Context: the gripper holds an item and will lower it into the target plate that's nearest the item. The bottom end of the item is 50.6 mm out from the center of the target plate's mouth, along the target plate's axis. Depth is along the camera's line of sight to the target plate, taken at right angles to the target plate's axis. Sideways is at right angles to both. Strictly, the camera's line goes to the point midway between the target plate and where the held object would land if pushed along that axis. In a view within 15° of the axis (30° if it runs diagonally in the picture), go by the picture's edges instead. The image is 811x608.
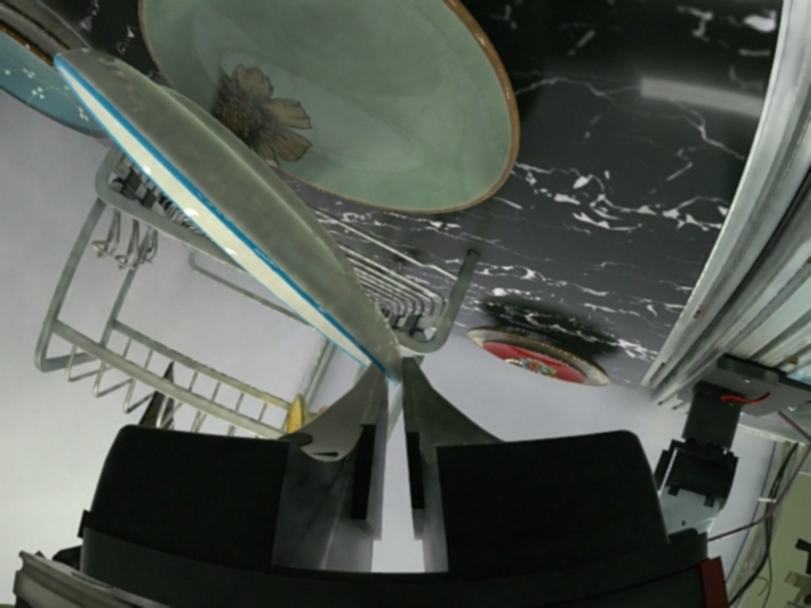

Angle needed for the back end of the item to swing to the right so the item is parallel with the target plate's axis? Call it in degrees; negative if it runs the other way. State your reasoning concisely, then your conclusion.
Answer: Leading end at (249, 197)
20 mm back along its center line: (219, 230)
If it were straight, that would be at (228, 236)
The difference has a component of 10.8 px to the left
At about 2.17 px/mm, that's 10.8 / 2.17 = 5.0 mm
Its back end leans asin(5.0 / 20) = 14° that way, so its leading end points to the right
=> 14
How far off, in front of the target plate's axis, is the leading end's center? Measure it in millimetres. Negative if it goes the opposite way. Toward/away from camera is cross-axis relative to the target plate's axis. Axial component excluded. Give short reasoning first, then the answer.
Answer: Leading end at (249, 197), target plate at (303, 104)
Gap along the axis ≈ 50.6 mm
Pushed straight in, it lands at (301, 112)
Its miss has a component of 8.4 px away from the viewer
Scale that way ≈ 1.0 px/mm
Offset = 8.4 / 1.0 = 8.4 mm
=> -8.4
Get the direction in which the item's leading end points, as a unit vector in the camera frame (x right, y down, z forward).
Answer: [0.61, -0.76, 0.21]
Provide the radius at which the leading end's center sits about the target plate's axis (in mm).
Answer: 8.6 mm
